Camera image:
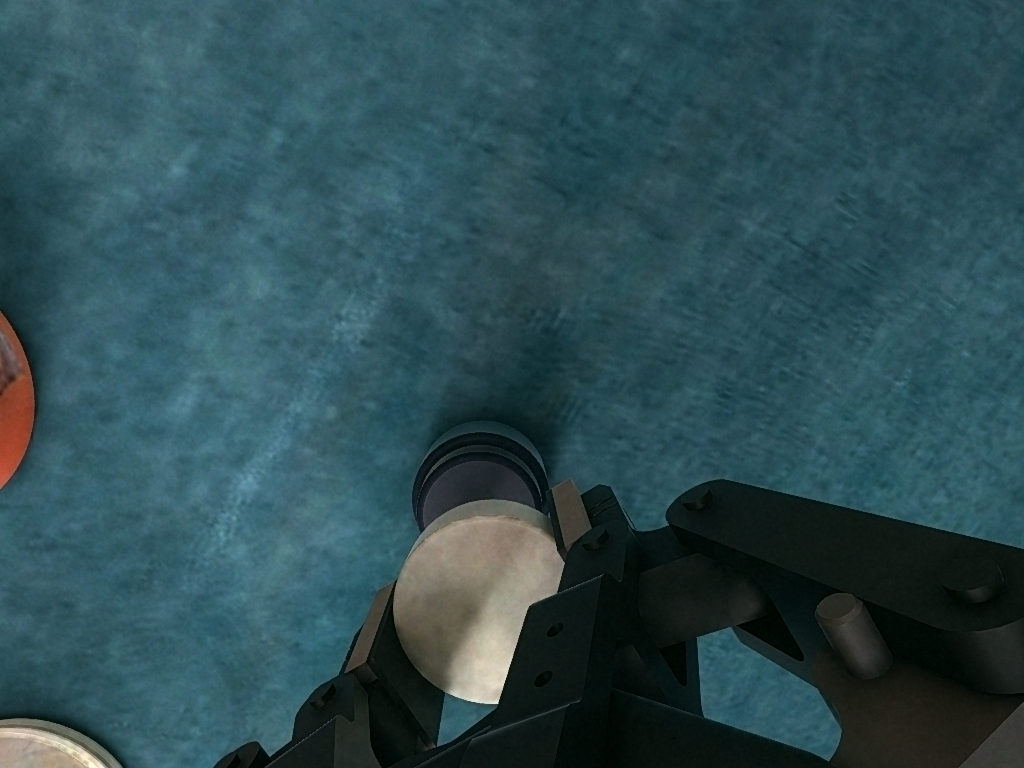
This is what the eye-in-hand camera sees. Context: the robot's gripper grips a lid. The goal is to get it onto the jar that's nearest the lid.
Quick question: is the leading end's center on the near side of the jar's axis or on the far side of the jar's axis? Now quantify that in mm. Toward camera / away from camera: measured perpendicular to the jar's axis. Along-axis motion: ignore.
3.5 mm to the far side
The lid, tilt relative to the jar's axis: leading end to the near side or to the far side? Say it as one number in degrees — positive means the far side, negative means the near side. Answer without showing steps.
2
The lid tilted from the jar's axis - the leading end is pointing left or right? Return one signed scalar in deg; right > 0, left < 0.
2
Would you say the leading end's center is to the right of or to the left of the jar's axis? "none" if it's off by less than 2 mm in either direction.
right
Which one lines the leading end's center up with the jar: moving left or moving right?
left
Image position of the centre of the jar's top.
[479, 515]
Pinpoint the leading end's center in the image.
[494, 587]
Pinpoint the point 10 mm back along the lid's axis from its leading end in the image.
[491, 606]
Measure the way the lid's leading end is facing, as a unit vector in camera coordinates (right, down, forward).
[0.03, -0.11, 0.99]
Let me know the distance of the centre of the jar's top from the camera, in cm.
19.1 cm
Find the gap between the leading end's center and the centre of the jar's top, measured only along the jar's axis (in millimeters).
35.8
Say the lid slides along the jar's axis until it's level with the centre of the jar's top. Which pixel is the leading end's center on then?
[496, 529]
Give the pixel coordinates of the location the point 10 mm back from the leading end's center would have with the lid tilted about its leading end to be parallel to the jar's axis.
[493, 608]
